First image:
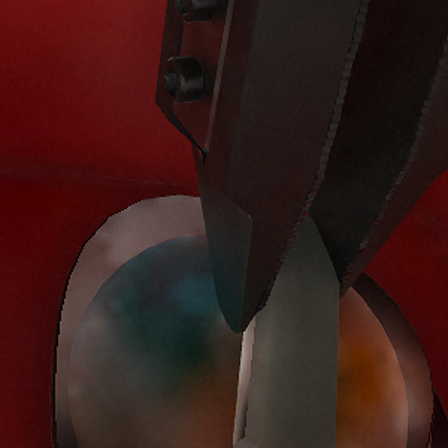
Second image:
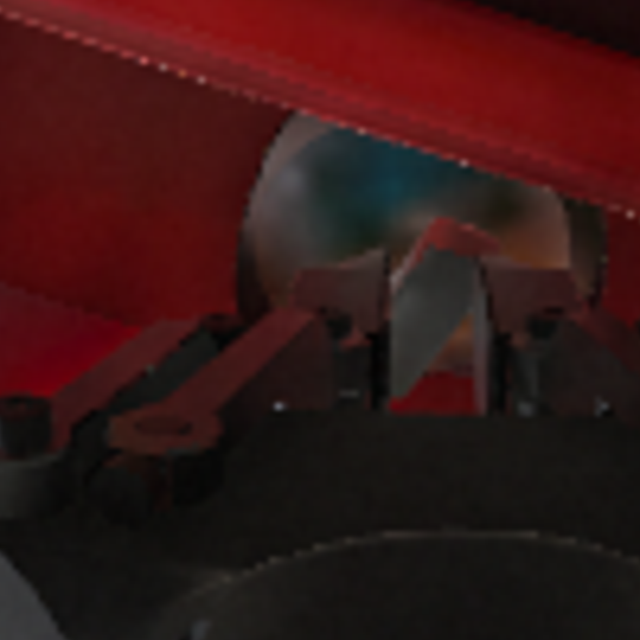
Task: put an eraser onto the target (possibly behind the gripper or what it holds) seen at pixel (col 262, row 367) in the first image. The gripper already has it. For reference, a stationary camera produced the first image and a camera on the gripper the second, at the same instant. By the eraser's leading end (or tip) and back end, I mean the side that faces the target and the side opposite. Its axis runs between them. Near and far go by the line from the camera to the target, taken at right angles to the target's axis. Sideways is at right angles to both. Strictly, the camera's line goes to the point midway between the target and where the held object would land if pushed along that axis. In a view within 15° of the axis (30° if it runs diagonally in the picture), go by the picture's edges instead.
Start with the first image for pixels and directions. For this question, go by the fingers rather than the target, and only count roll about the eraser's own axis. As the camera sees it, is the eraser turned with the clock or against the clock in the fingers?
with

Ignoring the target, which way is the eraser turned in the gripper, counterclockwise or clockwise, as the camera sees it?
It's turned clockwise in the gripper.

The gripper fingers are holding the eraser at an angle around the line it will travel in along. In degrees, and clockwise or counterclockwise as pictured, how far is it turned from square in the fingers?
27.1 degrees, clockwise

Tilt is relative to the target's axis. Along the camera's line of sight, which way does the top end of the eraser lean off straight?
Toward the camera

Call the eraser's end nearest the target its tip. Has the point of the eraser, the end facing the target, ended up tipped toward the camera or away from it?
Away from it

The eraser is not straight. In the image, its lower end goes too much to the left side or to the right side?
left

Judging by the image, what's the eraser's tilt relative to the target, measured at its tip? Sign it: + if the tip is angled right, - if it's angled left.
-6.2°

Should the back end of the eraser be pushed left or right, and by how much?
Left, 6.2°
